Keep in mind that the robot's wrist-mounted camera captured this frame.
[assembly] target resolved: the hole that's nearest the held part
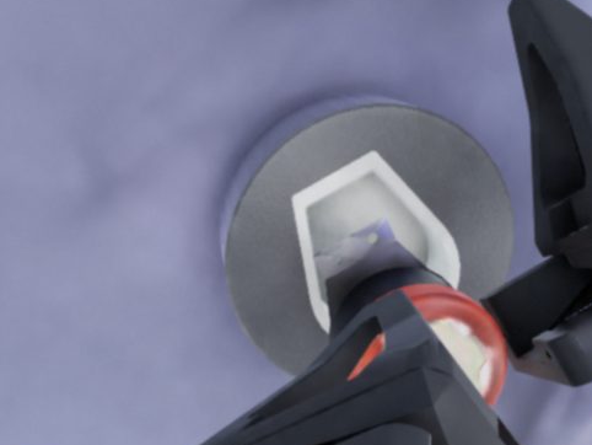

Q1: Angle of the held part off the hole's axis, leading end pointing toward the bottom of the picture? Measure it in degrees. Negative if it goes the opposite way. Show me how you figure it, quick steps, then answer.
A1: Leading end at (388, 314)
10 mm back along its center line: (395, 324)
If it were straight, that would be at (397, 326)
The difference has a component of 2.4 px toward the top of the picture
At about 2.6 px/mm, that's 2.4 / 2.6 = 0.9 mm
Its tail end leans asin(0.9 / 10) = 5° that way, so its leading end points toward the bottom of the picture
Answer: +5

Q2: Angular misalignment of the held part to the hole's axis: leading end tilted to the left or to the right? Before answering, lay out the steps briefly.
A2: Leading end at (388, 314)
10 mm back along its center line: (395, 324)
If it were straight, that would be at (397, 326)
The difference has a component of 1.7 px to the left
At about 2.77 px/mm, that's 1.7 / 2.77 = 0.6 mm
Its tail end leans asin(0.6 / 10) = 3° that way, so its leading end points to the right
Answer: Right

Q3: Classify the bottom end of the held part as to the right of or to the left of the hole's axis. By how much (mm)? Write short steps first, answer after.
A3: Leading end at (388, 314), hole at (377, 264)
Gap along the axis ≈ 30.0 mm
Pushed straight in, it lands at (367, 284)
Its miss has a component of 10.4 px to the left
Scale that way ≈ 2.4 px/mm
Offset = 10.4 / 2.4 = 4.3 mm
Answer: Left, 4.3 mm

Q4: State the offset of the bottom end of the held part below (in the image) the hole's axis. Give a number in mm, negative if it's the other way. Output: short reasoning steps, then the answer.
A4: Leading end at (388, 314), hole at (377, 264)
Gap along the axis ≈ 30.0 mm
Pushed straight in, it lands at (367, 284)
Its miss has a component of 19.0 px toward the bottom of the picture
Scale that way ≈ 2.33 px/mm
Offset = 19.0 / 2.33 = 8.2 mm
Answer: +8.2

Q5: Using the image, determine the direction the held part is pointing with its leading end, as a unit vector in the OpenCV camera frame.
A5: [-0.18, -0.38, 0.91]
